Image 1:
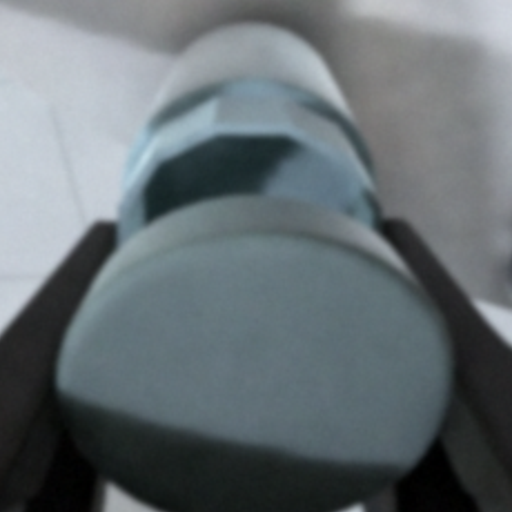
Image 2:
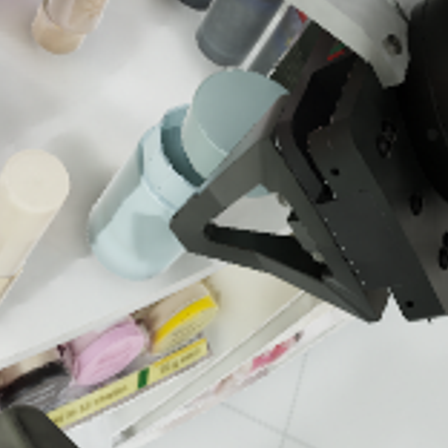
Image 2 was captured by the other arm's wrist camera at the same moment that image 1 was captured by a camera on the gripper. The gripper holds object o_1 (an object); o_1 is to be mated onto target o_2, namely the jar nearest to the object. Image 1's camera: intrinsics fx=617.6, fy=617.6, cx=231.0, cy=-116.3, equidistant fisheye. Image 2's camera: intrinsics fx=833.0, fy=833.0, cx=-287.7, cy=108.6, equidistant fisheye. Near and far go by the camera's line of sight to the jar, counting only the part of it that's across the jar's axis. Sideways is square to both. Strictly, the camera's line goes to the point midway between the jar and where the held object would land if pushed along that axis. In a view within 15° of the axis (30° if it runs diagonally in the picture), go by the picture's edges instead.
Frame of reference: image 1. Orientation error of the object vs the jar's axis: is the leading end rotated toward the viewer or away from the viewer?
away

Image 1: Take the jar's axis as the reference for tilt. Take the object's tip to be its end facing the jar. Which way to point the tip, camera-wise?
Toward the camera.

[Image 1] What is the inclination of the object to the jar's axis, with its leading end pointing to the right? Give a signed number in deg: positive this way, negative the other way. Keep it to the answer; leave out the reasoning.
-2

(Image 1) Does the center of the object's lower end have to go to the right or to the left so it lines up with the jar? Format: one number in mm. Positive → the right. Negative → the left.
-0.5

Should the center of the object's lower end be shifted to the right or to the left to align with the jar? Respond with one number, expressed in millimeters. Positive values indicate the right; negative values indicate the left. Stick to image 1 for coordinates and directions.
-0.5

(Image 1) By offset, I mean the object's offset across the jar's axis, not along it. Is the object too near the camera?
No

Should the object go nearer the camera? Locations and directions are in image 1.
Yes
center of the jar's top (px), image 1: (248, 243)
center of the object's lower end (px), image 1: (253, 342)
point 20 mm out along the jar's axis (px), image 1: (248, 331)
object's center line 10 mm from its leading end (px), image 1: (256, 381)
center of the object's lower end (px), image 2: (238, 147)
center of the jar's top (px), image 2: (202, 147)
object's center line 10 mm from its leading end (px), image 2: (247, 127)
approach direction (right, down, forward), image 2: [0.04, 0.56, 0.82]
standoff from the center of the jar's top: 9.7 mm
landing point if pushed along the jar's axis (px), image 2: (225, 162)
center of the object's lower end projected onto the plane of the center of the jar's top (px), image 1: (253, 301)

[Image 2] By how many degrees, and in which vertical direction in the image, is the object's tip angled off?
10° down

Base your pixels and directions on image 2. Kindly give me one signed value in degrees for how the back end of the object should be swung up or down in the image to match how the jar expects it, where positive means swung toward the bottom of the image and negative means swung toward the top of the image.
+10°
